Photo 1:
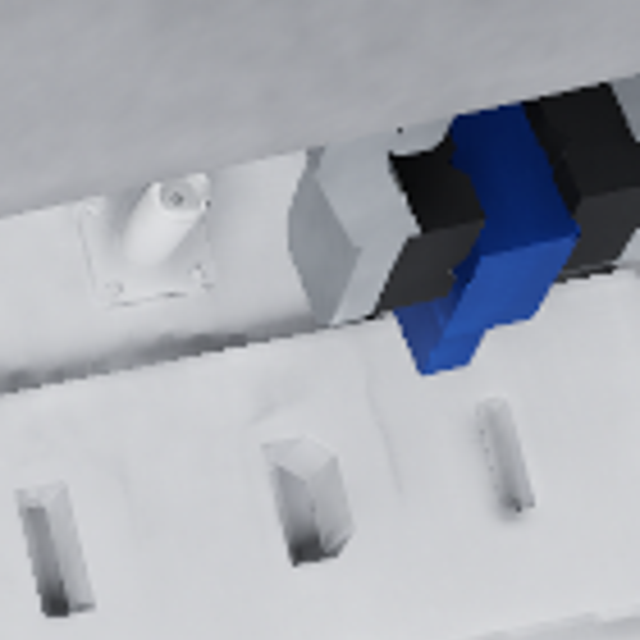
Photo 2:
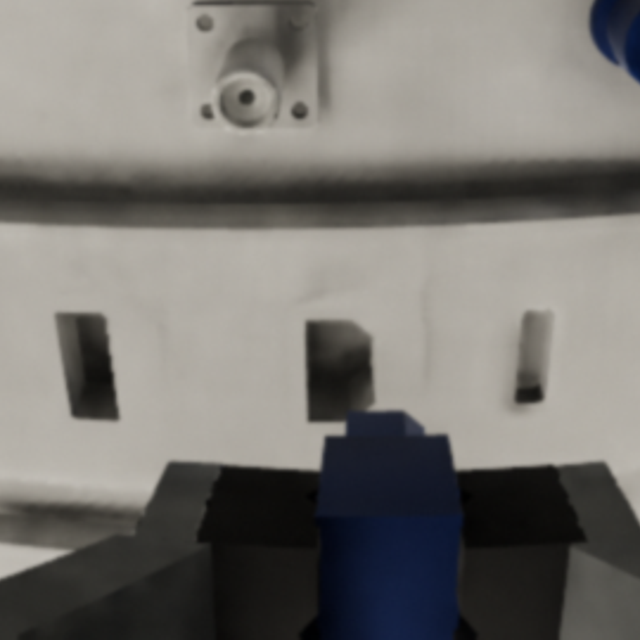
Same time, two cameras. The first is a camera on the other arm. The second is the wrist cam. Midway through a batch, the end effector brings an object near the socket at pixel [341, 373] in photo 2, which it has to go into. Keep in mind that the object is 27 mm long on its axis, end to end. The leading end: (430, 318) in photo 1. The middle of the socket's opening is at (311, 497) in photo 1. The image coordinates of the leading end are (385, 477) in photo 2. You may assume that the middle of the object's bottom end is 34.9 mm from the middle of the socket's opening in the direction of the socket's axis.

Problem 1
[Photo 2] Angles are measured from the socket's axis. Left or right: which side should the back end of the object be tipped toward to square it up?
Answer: Right

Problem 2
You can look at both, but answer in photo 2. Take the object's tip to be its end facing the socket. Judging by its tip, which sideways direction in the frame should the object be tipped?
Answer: Left

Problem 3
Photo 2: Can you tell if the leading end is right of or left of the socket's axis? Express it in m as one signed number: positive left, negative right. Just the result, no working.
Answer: -0.004

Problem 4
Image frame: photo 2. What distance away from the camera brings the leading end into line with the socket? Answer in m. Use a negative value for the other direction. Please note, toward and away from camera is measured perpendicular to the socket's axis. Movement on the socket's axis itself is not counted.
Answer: +0.010

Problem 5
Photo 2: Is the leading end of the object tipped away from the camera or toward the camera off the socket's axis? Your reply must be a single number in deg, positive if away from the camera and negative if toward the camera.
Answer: +14

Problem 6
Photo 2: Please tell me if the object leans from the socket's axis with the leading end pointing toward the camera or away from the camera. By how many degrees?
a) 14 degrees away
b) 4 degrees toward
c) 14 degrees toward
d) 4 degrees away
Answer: a
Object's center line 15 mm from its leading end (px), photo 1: (468, 241)
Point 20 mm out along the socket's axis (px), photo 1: (371, 443)
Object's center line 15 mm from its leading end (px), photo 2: (386, 548)
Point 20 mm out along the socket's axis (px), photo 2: (346, 460)
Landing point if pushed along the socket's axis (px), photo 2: (367, 314)
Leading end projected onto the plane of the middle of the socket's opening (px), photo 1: (319, 425)
